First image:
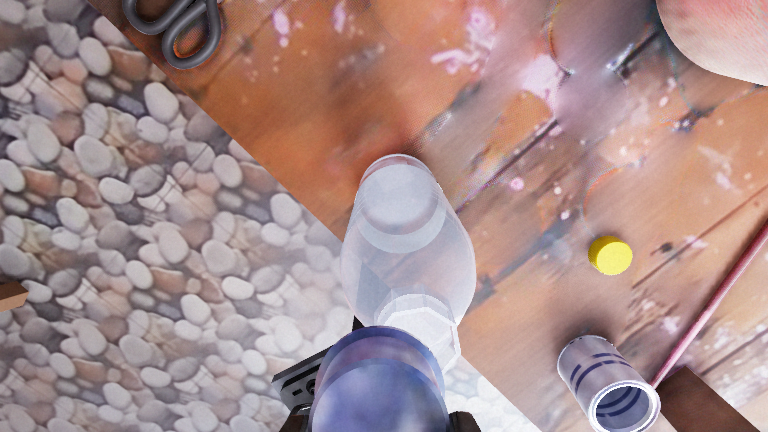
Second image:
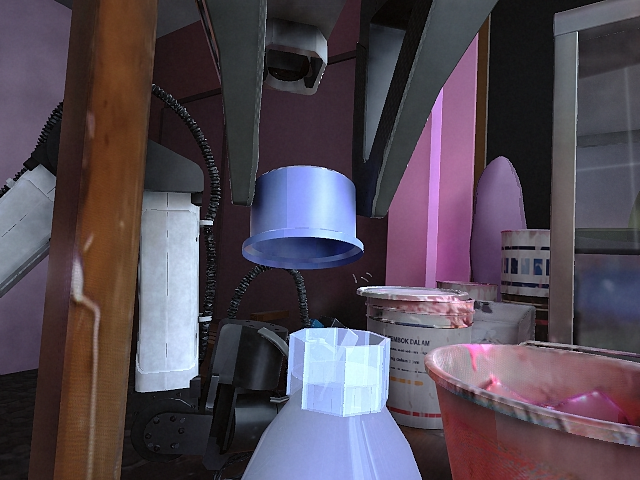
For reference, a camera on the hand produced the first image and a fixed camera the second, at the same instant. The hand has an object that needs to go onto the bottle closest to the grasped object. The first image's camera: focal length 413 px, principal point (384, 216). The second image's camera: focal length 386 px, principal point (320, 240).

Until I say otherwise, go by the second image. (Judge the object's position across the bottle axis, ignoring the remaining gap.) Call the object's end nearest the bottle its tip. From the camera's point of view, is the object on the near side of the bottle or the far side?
The near side.

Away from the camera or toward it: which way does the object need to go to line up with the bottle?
away

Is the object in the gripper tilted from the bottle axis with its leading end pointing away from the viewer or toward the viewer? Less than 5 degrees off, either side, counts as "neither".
toward

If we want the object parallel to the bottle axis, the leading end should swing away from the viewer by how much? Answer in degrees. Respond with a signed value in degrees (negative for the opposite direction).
+15

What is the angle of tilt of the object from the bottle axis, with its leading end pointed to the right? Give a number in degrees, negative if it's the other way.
+3

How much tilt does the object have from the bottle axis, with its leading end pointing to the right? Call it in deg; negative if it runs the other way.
+3
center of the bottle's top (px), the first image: (417, 346)
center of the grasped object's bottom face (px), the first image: (379, 389)
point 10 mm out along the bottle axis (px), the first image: (420, 366)
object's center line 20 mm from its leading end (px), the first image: (378, 431)
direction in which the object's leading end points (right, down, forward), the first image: [0.00, -0.02, 1.00]
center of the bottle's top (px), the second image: (340, 336)
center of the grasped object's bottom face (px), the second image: (303, 255)
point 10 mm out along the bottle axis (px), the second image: (342, 299)
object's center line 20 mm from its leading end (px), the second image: (303, 189)
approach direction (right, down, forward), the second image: [-0.05, 1.00, -0.05]
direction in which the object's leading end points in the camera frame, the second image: [0.01, 0.95, -0.30]
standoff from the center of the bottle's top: 21.6 mm
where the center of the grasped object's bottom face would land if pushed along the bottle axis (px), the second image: (298, 334)
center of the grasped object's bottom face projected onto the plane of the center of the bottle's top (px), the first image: (380, 341)

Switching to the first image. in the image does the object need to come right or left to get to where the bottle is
right

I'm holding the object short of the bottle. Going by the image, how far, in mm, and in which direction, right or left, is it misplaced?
11.3 mm, left
